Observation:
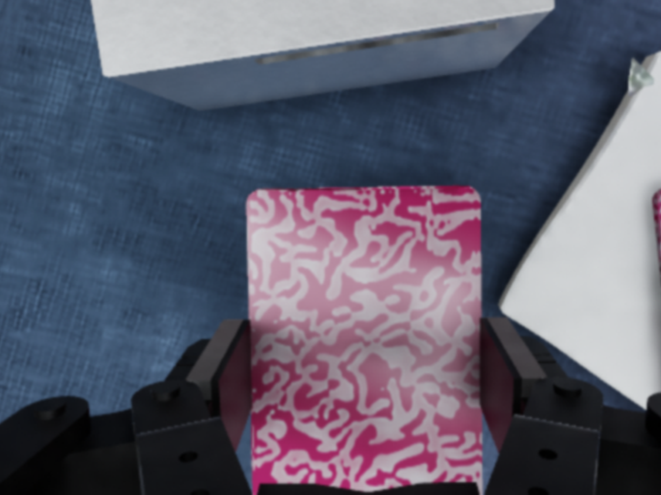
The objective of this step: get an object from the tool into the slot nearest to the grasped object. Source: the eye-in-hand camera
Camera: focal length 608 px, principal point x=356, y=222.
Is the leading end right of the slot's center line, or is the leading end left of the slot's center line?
Left

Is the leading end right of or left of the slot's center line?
Left

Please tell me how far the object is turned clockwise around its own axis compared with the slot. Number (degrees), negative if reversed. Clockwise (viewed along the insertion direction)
2.8

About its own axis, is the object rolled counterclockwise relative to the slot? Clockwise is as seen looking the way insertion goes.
No
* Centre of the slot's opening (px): x=376, y=44
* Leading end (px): x=363, y=186
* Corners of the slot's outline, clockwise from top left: x=252, y=59, x=501, y=21, x=496, y=29, x=258, y=64
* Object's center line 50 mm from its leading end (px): x=365, y=384
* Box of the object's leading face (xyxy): [248, 185, 477, 187]
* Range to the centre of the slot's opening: 15.5 cm
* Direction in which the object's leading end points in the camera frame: [-0.01, -1.00, -0.06]
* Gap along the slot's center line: 34.1 mm
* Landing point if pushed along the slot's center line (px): x=344, y=47
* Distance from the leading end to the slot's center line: 7.7 mm
